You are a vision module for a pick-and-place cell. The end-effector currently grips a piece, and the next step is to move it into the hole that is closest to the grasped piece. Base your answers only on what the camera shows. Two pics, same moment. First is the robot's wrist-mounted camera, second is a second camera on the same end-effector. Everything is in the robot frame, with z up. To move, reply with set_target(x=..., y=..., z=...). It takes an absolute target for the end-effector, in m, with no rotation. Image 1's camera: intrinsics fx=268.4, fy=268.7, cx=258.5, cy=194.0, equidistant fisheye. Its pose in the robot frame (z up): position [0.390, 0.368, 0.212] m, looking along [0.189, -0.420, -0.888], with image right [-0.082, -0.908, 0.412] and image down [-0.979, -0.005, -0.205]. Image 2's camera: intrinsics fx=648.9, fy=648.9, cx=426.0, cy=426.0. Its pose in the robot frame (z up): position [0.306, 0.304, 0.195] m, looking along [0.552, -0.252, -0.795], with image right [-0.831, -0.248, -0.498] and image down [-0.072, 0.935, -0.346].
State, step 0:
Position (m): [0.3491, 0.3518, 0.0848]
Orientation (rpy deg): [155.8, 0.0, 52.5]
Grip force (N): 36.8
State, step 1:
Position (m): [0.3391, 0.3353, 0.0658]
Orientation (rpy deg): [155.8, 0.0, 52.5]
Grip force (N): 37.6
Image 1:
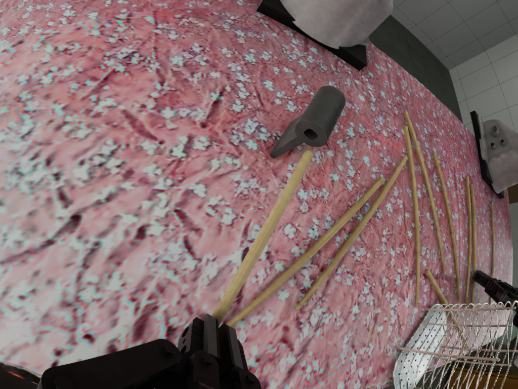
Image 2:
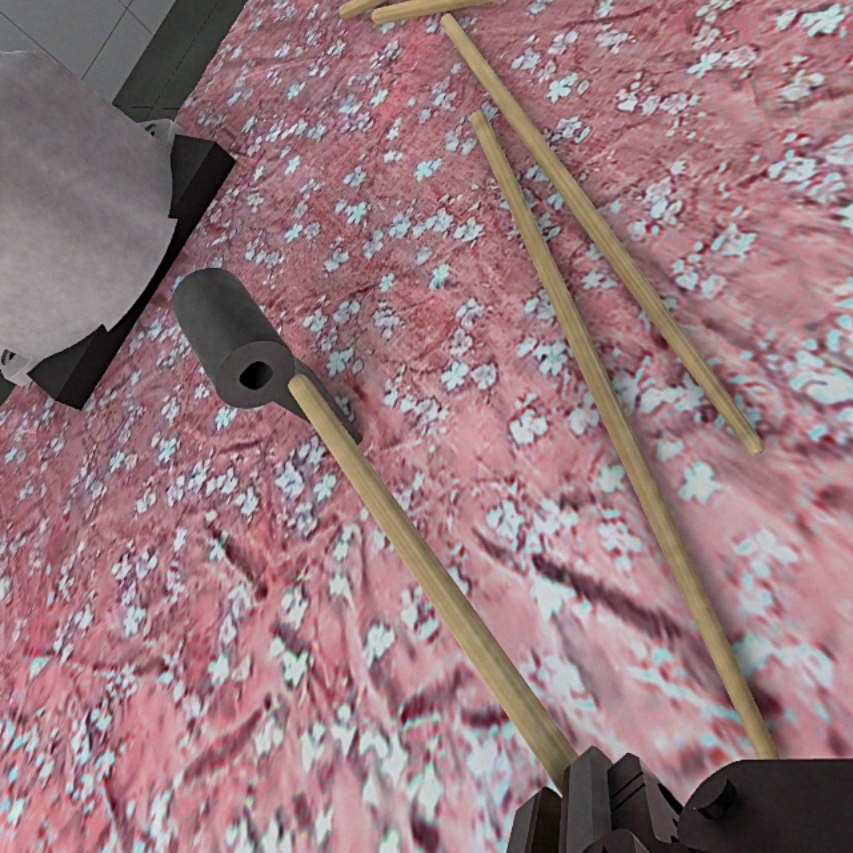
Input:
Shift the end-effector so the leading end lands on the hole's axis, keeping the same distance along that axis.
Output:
set_target(x=0.3440, y=0.3419, z=0.0720)
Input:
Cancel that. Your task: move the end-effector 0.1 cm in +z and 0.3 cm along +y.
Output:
set_target(x=0.3391, y=0.3383, z=0.0668)
